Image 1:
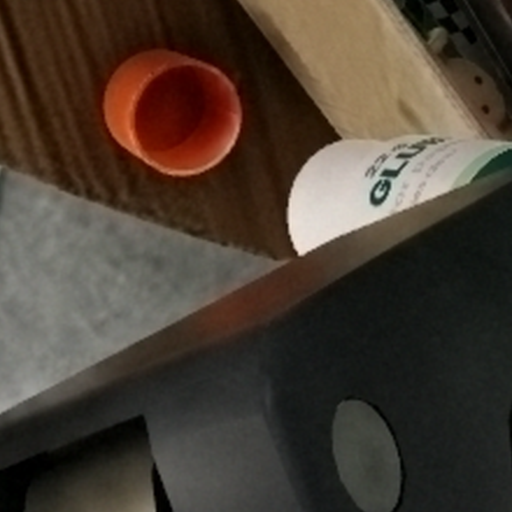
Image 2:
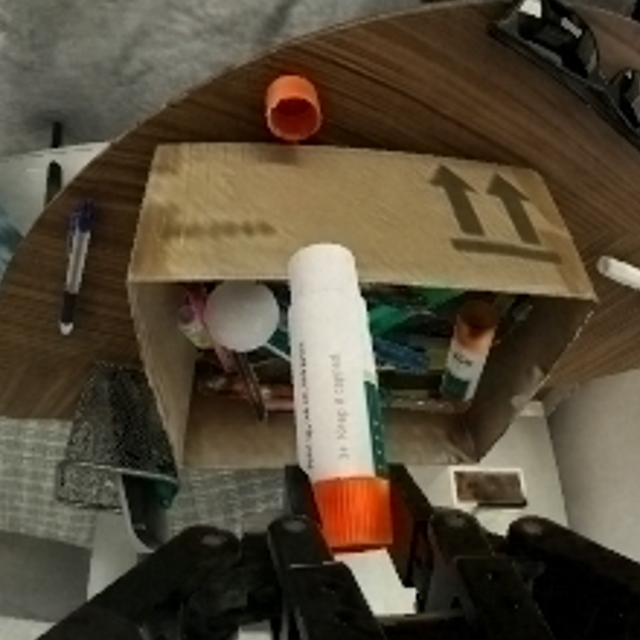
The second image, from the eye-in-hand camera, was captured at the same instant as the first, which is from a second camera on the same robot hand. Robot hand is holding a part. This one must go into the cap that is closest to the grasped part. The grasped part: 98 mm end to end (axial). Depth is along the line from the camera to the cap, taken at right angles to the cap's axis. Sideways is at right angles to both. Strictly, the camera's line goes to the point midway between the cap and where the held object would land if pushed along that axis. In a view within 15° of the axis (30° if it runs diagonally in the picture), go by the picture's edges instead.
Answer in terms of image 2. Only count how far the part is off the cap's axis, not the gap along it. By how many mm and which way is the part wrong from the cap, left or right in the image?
3.6 mm right
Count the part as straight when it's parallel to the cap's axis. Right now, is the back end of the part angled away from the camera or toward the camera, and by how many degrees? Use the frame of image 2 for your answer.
Away from the camera, 8.5 degrees
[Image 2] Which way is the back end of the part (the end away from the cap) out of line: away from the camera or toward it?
Away from the camera
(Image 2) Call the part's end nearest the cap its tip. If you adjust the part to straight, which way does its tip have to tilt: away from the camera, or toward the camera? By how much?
Away from the camera, 8.5 degrees
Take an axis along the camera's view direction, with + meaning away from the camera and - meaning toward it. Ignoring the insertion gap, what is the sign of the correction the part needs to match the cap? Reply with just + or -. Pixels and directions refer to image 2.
+
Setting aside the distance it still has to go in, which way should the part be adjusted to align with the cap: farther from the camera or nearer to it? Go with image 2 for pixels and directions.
Farther
